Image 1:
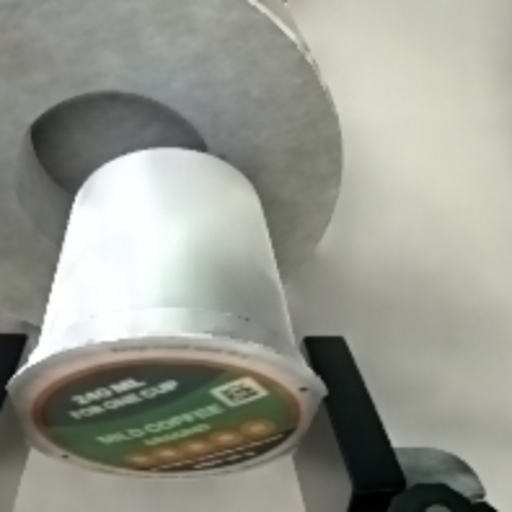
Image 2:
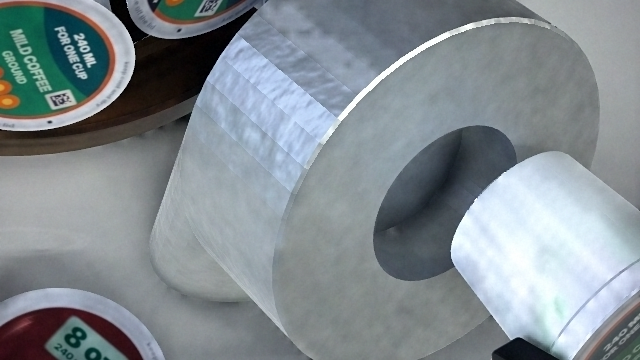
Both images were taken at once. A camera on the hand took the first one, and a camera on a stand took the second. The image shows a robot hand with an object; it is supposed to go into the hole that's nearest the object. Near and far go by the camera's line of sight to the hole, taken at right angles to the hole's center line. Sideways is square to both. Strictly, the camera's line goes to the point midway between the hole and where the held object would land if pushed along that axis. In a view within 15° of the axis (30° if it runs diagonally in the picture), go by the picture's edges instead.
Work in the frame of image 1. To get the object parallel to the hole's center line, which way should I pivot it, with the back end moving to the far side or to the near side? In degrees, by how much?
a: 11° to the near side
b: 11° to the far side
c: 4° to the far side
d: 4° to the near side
a
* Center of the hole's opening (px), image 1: (113, 184)
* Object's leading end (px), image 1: (167, 212)
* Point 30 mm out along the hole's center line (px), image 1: (99, 282)
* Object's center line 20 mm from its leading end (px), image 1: (167, 296)
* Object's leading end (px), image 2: (508, 207)
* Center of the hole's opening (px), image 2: (446, 205)
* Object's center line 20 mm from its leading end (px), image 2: (565, 266)
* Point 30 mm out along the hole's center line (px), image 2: (532, 277)
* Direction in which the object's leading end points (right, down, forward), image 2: [-0.57, -0.64, 0.51]
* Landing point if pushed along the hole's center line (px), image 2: (484, 188)
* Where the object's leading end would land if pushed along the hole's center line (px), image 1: (167, 188)

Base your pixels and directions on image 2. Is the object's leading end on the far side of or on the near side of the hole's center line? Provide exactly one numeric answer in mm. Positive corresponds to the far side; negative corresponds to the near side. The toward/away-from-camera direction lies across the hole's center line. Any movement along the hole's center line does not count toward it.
7
